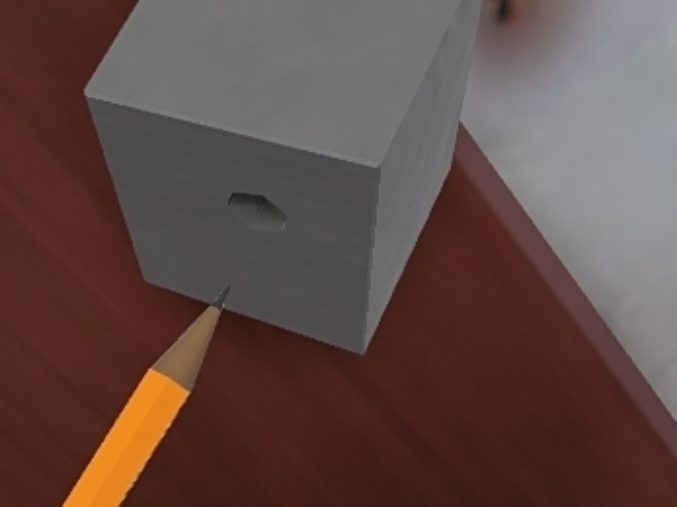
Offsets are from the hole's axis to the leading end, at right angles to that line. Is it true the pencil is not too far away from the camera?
No
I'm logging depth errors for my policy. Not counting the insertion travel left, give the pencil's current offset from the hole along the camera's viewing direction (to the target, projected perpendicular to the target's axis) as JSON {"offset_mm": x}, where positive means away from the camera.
{"offset_mm": 2.1}
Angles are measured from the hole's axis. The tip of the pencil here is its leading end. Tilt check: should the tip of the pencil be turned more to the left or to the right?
left
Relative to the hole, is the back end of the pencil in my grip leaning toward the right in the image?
No
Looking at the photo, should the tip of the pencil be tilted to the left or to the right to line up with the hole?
To the left.
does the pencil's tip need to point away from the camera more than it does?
yes
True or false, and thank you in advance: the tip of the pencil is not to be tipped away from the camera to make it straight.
False
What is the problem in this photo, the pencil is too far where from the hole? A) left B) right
B
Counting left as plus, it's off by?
-1.6 mm
